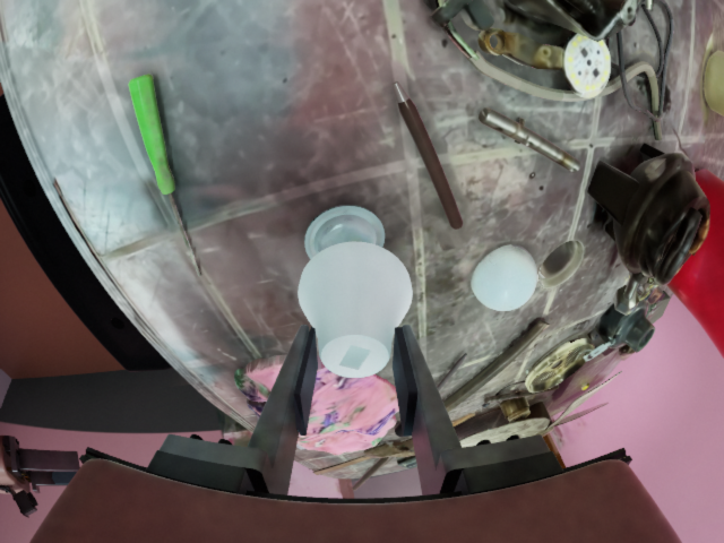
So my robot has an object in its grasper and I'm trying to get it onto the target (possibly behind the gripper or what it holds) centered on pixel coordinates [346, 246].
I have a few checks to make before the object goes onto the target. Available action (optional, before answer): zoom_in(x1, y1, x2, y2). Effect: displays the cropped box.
zoom_in(250, 190, 460, 400)
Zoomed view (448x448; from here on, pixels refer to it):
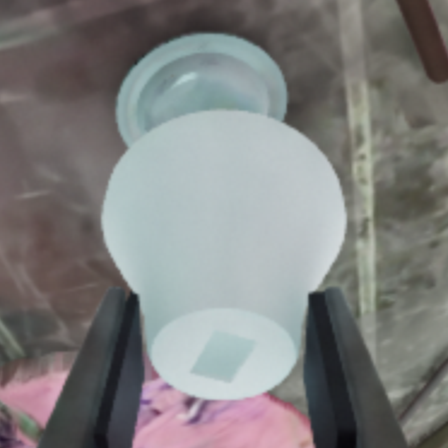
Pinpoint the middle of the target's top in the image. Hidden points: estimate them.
(205, 120)
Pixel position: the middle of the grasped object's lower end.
(224, 209)
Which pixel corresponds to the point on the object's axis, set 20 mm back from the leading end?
(223, 264)
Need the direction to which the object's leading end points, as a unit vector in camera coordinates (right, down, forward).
[-0.01, -0.57, 0.82]
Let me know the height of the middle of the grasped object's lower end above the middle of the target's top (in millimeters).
36.6
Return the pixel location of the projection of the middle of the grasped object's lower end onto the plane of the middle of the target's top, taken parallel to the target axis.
(203, 123)
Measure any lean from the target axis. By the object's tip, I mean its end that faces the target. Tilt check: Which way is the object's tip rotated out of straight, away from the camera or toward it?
The tip is rotated 7.4° away from the camera.
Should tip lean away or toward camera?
toward
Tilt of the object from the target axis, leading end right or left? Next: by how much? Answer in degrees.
8.5° right
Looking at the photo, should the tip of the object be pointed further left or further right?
It should be pointed further left.
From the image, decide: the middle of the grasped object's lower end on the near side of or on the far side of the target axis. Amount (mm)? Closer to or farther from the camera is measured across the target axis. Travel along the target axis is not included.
0.6 mm to the far side
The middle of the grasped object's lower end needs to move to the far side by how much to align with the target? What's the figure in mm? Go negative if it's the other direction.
-0.6
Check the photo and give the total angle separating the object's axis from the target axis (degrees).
11.2
